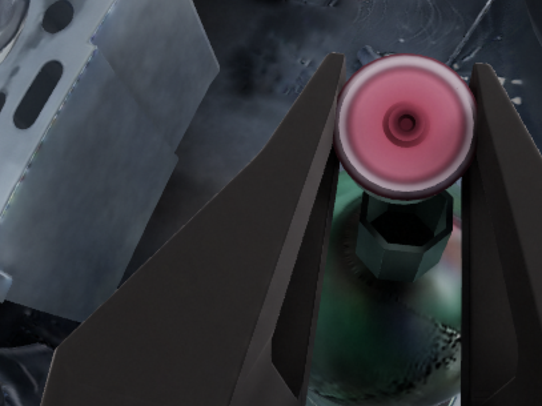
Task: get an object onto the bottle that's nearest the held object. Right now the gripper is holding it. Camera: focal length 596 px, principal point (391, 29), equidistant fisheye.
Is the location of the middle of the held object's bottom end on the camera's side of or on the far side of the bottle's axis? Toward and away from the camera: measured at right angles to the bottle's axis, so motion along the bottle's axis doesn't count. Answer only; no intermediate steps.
Far side
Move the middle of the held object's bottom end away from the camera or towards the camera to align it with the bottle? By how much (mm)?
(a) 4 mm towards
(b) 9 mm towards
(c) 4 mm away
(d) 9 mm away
b
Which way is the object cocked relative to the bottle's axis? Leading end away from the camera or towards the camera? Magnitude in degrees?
26.3° away
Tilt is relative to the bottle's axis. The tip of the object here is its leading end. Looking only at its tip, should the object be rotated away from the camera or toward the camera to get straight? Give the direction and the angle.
Toward the camera, 26.3°
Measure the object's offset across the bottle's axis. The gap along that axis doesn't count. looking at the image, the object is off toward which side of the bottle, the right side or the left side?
the left side
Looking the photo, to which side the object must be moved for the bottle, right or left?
Right
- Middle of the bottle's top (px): (407, 209)
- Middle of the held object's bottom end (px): (403, 140)
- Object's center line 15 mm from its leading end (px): (405, 128)
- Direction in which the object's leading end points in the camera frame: [-0.01, 0.32, 0.95]
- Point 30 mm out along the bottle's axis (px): (429, 126)
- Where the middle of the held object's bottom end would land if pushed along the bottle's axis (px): (397, 168)
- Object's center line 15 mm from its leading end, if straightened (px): (412, 94)
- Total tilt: 26.3°
